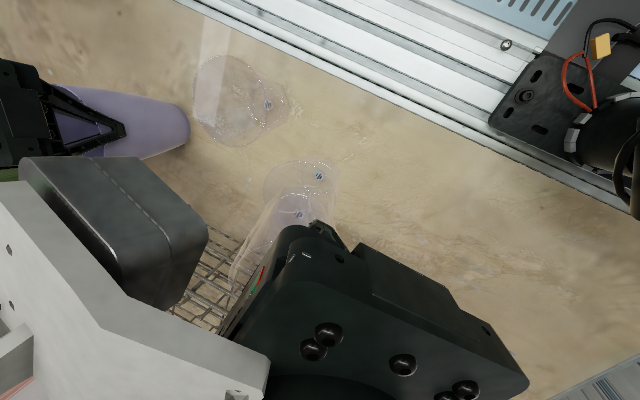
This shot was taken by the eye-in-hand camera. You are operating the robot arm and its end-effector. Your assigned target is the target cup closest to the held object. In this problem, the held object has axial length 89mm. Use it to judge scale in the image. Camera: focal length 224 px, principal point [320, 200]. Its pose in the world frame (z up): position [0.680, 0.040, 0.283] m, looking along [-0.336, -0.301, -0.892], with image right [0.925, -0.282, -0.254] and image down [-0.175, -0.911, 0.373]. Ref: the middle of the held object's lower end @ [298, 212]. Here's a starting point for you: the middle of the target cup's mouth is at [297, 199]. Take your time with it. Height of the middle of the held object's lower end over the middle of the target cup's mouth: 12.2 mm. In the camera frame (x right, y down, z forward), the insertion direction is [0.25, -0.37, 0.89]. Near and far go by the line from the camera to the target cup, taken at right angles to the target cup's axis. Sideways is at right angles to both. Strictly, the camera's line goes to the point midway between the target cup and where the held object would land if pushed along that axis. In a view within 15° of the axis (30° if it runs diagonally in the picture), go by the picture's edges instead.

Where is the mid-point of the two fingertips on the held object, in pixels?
[318, 230]
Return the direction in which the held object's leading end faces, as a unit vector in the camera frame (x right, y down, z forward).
[-0.02, -0.52, 0.86]
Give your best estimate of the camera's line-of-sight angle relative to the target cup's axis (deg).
30.2 degrees
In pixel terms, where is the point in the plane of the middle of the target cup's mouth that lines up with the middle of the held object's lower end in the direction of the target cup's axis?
[302, 207]
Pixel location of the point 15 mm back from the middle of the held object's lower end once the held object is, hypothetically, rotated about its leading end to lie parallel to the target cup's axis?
[293, 218]
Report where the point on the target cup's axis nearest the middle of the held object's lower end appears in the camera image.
[293, 203]
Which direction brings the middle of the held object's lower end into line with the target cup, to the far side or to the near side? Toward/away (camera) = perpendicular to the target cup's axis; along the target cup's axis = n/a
near side
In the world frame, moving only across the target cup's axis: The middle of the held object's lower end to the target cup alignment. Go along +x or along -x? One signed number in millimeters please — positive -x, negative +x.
2.2
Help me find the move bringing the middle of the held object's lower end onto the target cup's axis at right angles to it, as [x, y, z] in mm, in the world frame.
[-2.2, 10.3, 0.0]
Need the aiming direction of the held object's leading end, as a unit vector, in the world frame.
[-0.22, 0.22, -0.95]
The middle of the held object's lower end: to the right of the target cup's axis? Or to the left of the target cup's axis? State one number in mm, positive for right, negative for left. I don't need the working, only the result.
9.8
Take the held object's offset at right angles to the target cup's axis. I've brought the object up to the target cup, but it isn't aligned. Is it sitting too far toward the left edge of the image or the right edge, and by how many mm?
The right edge, 9.8 mm
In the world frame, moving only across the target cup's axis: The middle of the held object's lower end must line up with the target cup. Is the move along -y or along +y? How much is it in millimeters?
+y, 10.3 mm
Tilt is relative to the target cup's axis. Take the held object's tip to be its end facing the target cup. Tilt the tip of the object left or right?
Right
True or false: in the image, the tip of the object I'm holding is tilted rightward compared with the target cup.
False
